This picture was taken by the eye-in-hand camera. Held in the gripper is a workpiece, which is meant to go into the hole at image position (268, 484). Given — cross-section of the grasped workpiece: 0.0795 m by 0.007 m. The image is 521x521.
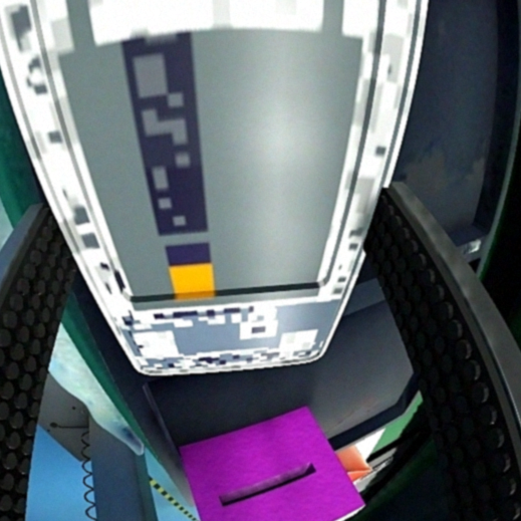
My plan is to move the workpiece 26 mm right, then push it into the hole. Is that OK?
No. Swing the workpiece's back end 3 deg left and 13 deg away from the camera, pivoting on its leading end. Roll it 14 deg counterclockwise, as seen from its back end. Then make that move, and push it straight in.
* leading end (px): (230, 363)
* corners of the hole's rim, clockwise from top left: (218, 495), (311, 461), (316, 471), (222, 506)
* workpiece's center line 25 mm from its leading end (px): (228, 333)
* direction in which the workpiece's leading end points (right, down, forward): [0.04, 0.64, 0.76]
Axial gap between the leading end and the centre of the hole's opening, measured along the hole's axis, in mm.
Unclear from this far: about 142 to 170 mm. A closer look would help.
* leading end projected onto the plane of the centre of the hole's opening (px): (237, 482)
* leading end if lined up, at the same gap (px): (290, 366)
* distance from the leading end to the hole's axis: 26 mm
